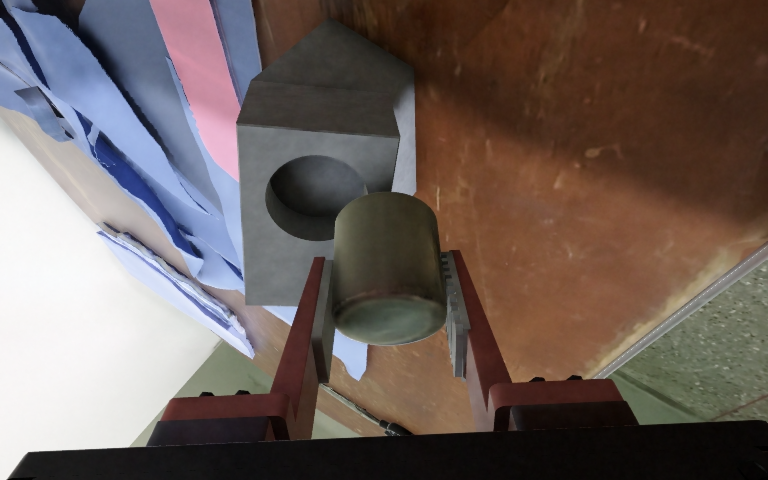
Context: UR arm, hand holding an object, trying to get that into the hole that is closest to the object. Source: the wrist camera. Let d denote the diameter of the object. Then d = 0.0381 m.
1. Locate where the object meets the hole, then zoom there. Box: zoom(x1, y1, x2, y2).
zoom(190, 100, 570, 480)
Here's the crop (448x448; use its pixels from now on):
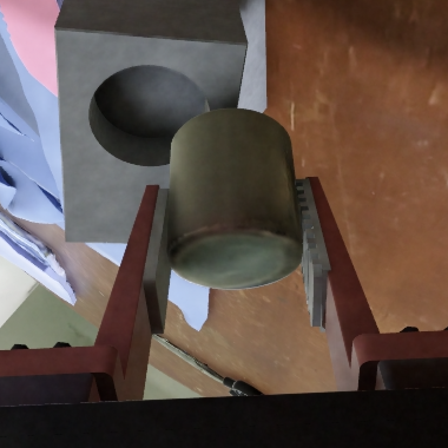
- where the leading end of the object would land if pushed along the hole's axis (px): (228, 129)
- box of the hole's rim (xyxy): [88, 65, 210, 166]
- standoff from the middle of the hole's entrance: 9 mm
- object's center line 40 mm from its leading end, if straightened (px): (245, 235)
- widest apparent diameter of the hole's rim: 122 px
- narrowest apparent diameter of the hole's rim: 101 px
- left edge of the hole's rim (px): (89, 122)
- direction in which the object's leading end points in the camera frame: [-0.03, -0.79, 0.61]
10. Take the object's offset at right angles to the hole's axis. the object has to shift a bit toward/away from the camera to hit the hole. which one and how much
toward, 6 mm
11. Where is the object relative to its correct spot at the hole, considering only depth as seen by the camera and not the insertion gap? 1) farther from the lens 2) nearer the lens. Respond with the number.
1
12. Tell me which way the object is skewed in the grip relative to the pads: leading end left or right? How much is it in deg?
0°
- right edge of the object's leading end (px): (290, 145)
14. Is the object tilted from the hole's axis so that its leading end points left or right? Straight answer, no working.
right
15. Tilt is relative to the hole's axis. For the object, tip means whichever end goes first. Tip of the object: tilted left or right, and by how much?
Right by 4°
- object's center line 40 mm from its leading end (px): (235, 258)
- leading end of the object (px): (231, 146)
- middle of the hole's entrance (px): (150, 118)
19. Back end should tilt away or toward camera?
toward
